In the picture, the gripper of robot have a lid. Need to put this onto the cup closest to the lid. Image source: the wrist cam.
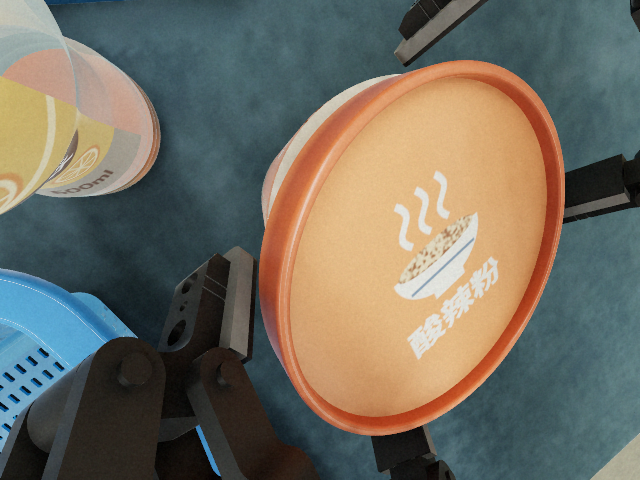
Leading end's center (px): (417,254)
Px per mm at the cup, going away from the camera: 2.2
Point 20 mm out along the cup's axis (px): (438,233)
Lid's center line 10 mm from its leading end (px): (438,264)
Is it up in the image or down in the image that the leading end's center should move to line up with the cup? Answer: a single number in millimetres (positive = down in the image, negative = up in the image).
-9
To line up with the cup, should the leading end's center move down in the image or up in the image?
Up
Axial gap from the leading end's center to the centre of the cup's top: 15 mm
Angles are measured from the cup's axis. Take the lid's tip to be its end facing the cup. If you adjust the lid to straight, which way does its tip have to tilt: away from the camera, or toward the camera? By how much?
Away from the camera, 14 degrees
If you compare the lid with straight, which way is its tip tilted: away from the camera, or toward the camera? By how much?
Toward the camera, 14 degrees
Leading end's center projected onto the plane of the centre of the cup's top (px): (396,245)
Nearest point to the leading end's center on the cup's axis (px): (429,231)
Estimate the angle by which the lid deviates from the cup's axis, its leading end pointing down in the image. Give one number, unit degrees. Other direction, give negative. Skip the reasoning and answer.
0
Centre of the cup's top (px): (407,224)
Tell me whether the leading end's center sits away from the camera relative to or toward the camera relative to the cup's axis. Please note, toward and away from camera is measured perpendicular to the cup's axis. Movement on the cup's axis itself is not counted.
Toward
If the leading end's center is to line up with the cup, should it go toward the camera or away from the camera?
Away
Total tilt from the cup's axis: 14 degrees
